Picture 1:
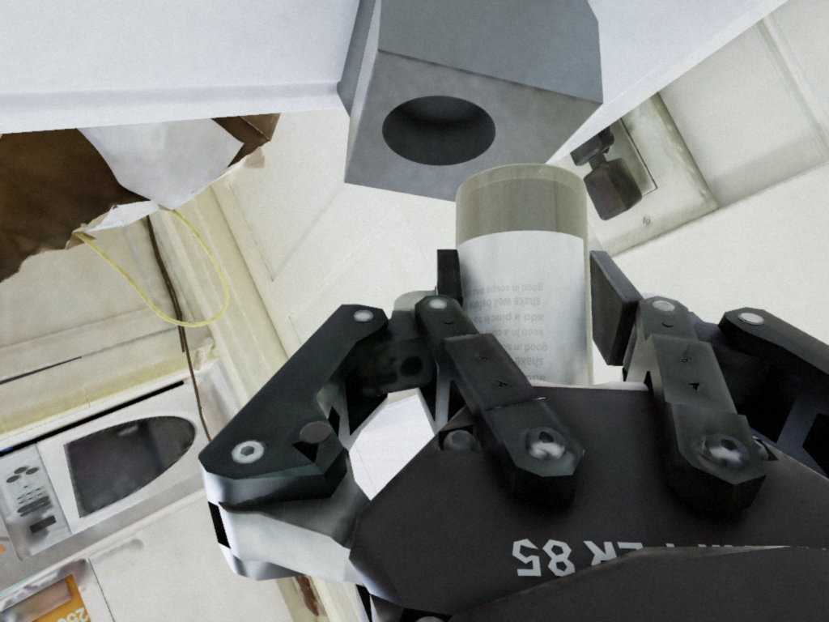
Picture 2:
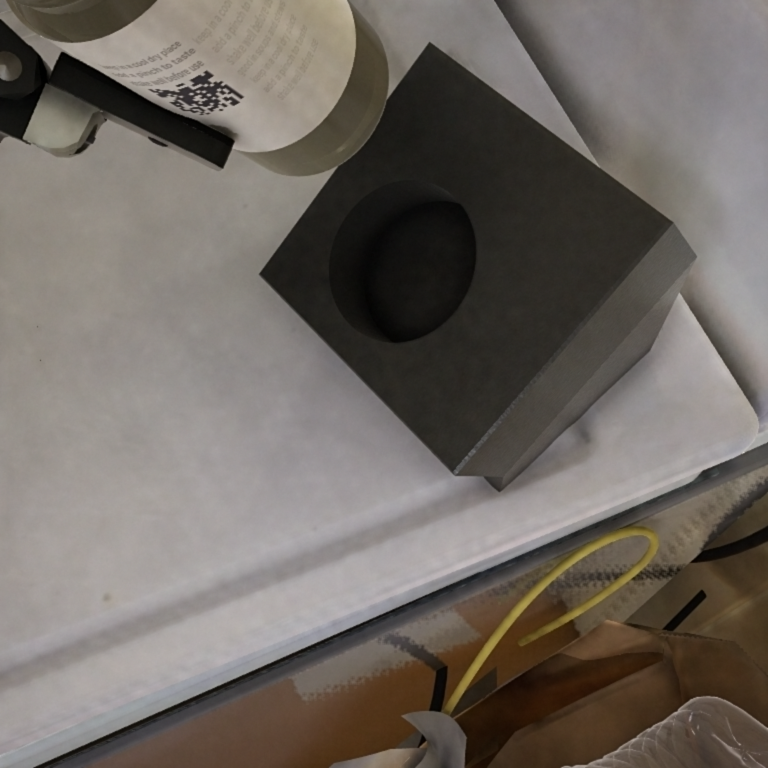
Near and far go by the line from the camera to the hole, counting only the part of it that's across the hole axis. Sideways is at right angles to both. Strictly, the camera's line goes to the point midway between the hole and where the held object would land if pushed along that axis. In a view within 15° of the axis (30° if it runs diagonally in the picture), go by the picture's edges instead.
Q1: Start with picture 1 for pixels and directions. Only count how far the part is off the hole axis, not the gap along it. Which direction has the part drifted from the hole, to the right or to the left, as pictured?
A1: It has drifted to the right.
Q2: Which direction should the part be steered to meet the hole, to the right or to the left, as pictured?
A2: It should be steered to the left.
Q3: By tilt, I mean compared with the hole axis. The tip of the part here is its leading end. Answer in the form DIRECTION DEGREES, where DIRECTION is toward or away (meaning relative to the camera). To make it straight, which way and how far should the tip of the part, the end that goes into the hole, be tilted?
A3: away 5.7
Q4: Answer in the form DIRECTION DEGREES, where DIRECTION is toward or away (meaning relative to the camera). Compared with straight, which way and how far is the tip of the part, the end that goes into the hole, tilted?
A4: toward 5.7
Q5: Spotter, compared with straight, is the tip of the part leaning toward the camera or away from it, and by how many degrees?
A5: Toward the camera, 5.7°
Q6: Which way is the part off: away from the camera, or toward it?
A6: toward
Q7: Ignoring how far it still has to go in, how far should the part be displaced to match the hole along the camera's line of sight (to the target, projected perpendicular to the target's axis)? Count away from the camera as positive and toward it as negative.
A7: +19.0 mm
